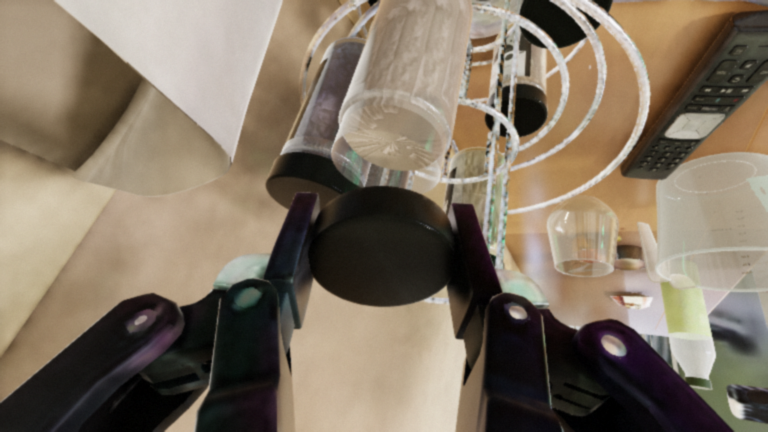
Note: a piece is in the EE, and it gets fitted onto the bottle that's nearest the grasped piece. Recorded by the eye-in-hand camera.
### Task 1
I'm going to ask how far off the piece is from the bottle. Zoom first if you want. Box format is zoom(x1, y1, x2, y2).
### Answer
zoom(260, 30, 560, 330)
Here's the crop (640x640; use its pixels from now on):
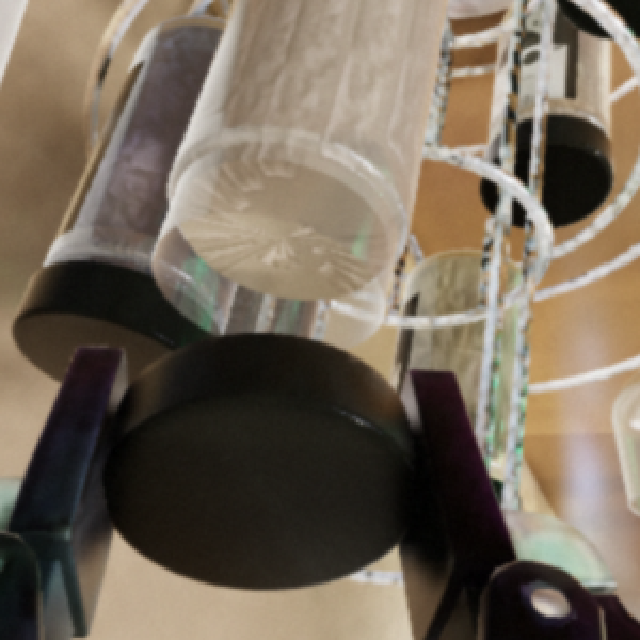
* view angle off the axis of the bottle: 52°
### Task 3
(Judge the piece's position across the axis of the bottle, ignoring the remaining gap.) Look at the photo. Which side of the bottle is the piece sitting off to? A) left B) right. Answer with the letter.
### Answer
B
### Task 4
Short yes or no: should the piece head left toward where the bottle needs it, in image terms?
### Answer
Yes
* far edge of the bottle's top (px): (268, 296)
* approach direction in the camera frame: [0.22, -0.88, 0.42]
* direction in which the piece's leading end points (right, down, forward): [0.02, -0.70, 0.72]
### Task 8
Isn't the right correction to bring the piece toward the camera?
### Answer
Yes
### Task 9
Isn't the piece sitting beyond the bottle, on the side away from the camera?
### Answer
Yes
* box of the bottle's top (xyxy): [178, 159, 387, 300]
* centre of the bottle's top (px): (281, 239)
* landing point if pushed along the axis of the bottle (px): (308, 252)
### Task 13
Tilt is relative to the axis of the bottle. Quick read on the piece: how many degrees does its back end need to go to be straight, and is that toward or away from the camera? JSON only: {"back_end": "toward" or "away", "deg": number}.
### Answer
{"back_end": "away", "deg": 22}
